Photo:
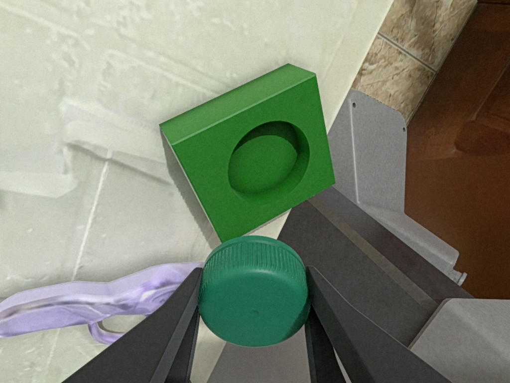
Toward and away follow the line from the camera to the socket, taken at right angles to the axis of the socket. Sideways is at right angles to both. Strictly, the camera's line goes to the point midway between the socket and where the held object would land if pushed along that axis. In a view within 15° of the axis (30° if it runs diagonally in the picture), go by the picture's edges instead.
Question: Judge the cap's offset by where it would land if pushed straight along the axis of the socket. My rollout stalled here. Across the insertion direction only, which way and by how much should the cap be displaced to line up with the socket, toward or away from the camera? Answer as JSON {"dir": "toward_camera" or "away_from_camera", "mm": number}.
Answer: {"dir": "toward_camera", "mm": 8.7}

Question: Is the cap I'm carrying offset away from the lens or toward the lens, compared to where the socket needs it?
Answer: It's offset away from the lens.

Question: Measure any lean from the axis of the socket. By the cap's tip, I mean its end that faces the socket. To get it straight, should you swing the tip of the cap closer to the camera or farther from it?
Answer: closer

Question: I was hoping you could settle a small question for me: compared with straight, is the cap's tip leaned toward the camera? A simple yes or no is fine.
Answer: No

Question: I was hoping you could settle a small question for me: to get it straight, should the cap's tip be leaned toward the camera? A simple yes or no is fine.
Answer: Yes

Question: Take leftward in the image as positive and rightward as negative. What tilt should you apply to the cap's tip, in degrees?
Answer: 19°

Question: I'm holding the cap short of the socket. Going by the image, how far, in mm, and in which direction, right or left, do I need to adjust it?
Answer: 38.1 mm, right

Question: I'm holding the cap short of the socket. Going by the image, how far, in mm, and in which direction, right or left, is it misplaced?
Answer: 38.1 mm, left

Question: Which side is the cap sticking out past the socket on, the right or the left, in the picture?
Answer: left
